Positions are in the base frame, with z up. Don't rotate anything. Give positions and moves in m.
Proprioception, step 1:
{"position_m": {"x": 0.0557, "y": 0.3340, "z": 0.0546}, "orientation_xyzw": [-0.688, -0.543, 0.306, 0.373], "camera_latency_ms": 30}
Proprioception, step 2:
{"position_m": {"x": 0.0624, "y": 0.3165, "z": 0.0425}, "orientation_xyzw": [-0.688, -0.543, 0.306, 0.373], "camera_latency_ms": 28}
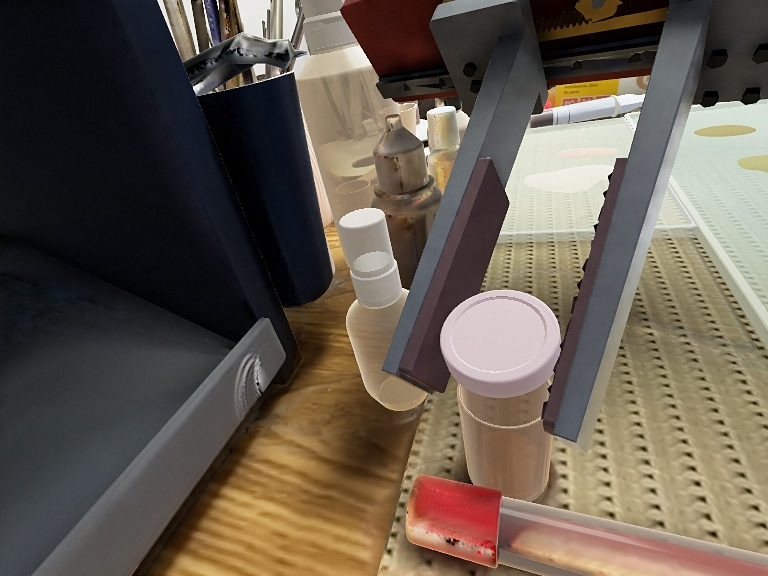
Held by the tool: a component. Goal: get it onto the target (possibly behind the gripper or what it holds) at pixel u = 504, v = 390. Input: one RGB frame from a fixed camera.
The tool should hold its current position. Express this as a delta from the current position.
{"x": 0.0000, "y": 0.0000, "z": 0.0000}
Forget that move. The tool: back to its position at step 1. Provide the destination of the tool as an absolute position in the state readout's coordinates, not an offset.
{"x": 0.0557, "y": 0.3340, "z": 0.0546}
